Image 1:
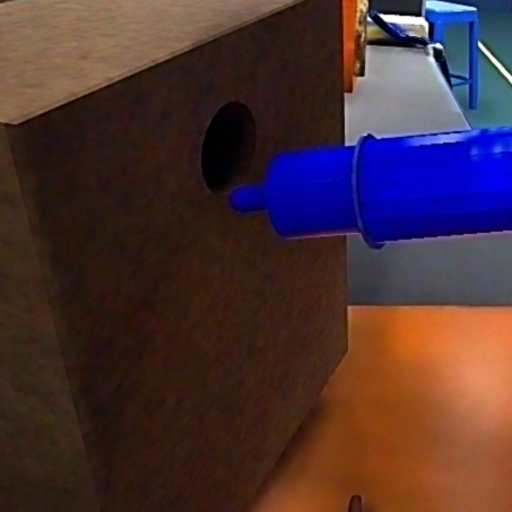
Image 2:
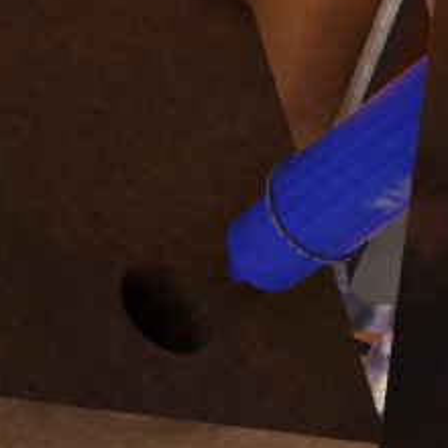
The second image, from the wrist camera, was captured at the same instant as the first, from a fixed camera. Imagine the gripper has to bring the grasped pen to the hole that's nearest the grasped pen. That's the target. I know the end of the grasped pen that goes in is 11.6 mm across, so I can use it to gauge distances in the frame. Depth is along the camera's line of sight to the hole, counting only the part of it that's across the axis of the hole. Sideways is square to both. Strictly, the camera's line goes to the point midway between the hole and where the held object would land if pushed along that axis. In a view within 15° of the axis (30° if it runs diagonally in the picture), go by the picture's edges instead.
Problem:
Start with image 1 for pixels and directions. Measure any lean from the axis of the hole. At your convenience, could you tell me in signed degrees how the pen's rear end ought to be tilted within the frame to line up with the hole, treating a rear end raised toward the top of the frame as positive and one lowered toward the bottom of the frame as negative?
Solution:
-16°

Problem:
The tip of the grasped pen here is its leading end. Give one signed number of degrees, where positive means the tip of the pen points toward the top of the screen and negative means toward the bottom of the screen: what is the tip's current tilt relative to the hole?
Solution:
-16

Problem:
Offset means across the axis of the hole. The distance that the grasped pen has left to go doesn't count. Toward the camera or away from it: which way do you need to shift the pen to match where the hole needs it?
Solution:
Away

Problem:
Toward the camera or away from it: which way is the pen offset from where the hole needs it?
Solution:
Toward

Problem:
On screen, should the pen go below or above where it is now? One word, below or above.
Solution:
above

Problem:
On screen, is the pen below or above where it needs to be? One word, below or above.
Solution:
below
